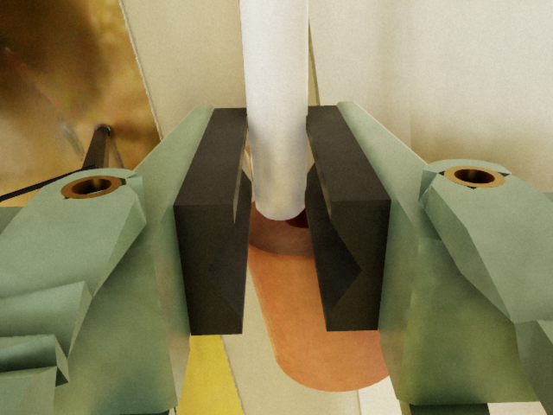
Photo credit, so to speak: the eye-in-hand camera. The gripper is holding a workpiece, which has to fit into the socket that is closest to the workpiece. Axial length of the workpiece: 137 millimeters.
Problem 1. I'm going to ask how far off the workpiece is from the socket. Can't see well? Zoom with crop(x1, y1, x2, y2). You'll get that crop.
crop(140, 0, 420, 280)
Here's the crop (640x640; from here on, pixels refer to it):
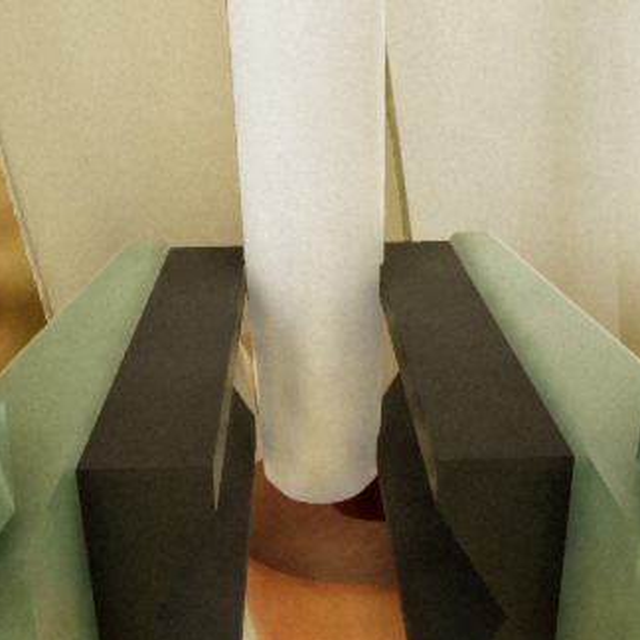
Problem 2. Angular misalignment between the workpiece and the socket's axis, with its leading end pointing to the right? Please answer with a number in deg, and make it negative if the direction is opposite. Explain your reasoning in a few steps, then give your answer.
Leading end at (322, 477)
30 mm back along its center line: (312, 197)
If it were straight, that would be at (257, 196)
The difference has a component of 54.0 px to the right
At about 10.99 px/mm, that's 54.0 / 10.99 = 4.9 mm
Its tail end leans asin(4.9 / 30) = 9° that way, so its leading end points to the left
=> -9
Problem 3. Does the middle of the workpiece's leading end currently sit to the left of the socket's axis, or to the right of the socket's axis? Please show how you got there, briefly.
Leading end at (322, 477), socket at (403, 477)
Gap along the axis ≈ 2.0 mm
Pushed straight in, it lands at (326, 493)
Its miss has a component of 79.0 px to the left
Scale that way ≈ 9.41 px/mm
Offset = 79.0 / 9.41 = 8.4 mm
=> Left
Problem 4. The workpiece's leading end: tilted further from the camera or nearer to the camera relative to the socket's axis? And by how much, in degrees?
Further, 5 deg
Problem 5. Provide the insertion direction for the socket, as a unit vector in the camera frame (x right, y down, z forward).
[0.20, 0.87, 0.46]
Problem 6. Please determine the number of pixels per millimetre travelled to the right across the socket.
9.4
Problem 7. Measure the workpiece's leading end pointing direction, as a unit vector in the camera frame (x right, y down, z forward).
[0.04, 0.84, 0.54]
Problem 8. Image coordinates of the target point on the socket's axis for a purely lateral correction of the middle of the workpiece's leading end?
(400, 461)
